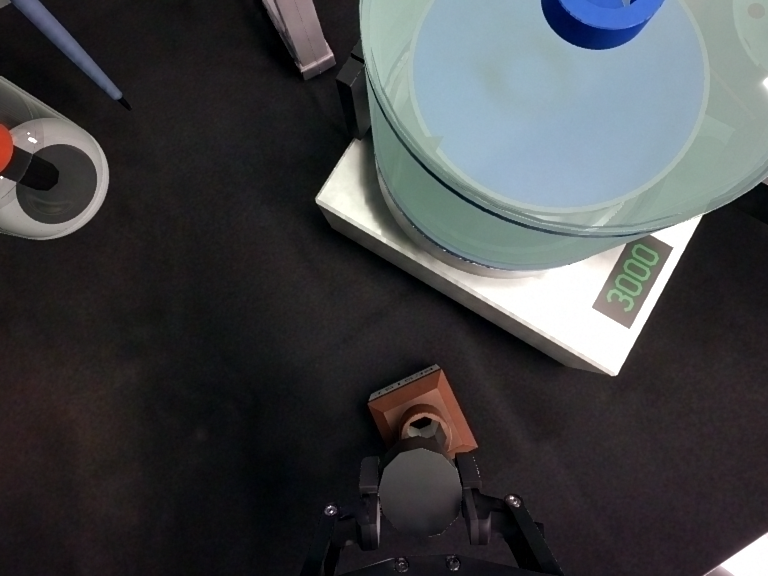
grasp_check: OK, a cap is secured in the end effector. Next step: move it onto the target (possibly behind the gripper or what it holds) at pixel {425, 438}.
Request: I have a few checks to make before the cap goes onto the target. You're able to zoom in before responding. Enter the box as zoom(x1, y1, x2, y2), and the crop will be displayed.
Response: zoom(320, 360, 520, 560)
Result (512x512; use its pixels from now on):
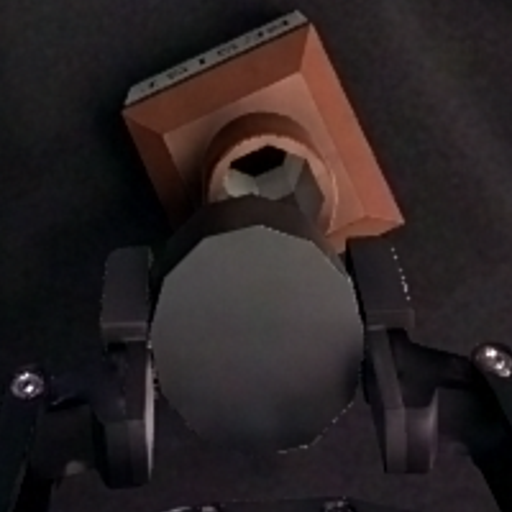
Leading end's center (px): (250,293)
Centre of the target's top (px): (270,199)
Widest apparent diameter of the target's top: 135 px
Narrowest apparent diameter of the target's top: 129 px
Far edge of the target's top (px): (285,266)
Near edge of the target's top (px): (256,133)
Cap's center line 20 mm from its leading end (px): (256,334)
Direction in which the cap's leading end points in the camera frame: [0.04, 0.16, 0.99]
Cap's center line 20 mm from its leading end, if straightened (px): (257,340)
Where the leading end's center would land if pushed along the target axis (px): (248,281)
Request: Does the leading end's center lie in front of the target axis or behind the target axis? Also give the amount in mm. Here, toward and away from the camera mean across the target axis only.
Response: Behind, 14 mm
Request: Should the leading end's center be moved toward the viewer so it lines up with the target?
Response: Yes
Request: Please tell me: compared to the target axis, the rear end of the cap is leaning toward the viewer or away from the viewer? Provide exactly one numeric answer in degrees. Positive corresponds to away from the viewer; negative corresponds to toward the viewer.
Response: -3
